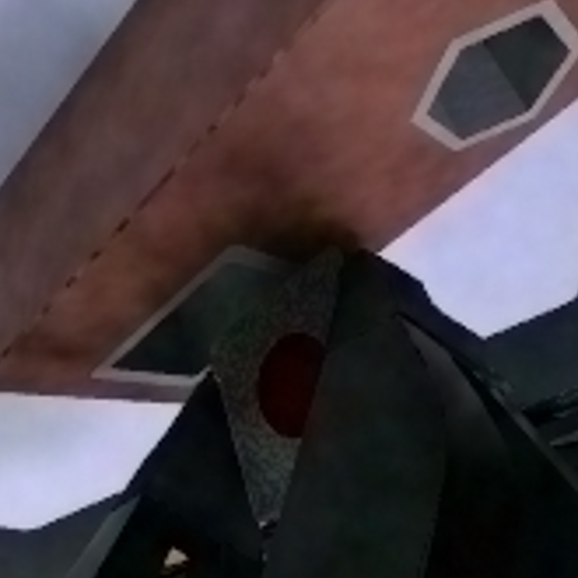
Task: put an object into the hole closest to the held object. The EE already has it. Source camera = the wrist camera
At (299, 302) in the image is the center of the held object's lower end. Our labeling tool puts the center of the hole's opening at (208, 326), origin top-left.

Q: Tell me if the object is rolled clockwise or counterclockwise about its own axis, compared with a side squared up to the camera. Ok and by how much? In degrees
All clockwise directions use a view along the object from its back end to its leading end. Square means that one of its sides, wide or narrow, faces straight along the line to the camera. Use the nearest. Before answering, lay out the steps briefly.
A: Across its leading end, its midline runs from (240, 347) to (367, 250)
Square to the camera, that would run from (214, 336) to (384, 268)
So it's rolled about 33° counterclockwise
So: Counterclockwise, 33°
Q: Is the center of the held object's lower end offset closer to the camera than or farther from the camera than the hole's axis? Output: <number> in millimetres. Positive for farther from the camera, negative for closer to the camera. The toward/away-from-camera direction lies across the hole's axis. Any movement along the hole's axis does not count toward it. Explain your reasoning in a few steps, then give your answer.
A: Leading end at (299, 302), hole at (208, 326)
Gap along the axis ≈ 2.2 mm
Pushed straight in, it lands at (296, 293)
Its miss has a component of 3.8 px closer to the camera
Scale that way ≈ 2.37 px/mm
Offset = 3.8 / 2.37 = 1.6 mm
So: -1.6
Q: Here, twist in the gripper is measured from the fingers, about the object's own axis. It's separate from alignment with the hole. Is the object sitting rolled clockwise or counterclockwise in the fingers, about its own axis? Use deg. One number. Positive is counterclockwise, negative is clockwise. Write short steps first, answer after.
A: Across its leading end, its midline runs from (240, 347) to (367, 250)
Square in the fingers, that would run from (244, 348) to (364, 249)
So it's rolled about 3° clockwise
So: -3
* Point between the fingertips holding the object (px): (286, 330)
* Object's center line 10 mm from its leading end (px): (316, 345)
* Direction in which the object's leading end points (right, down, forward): [-0.33, -0.84, 0.42]
